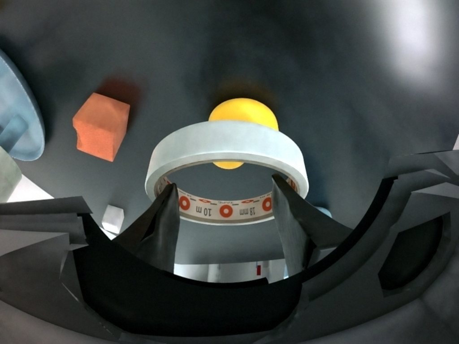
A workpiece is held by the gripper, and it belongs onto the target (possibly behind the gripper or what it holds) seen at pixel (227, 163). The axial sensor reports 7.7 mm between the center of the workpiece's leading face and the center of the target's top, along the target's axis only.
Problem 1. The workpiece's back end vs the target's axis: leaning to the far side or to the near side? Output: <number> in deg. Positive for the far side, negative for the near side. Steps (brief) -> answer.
If it were straight, the workpiece would be seen about 53° from end-on
It's seen about 58° from end-on
Its back end leans 58 - 53 = 5° to the far side, so its leading end points to the near side
=> +5
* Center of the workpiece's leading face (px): (227, 173)
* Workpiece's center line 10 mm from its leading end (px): (226, 188)
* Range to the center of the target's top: 13.4 cm
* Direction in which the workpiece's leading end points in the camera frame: [0.00, -0.85, 0.53]
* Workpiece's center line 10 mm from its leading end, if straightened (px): (225, 187)
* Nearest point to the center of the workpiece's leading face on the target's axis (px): (226, 173)
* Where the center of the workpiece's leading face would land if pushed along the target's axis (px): (228, 163)
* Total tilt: 7 degrees
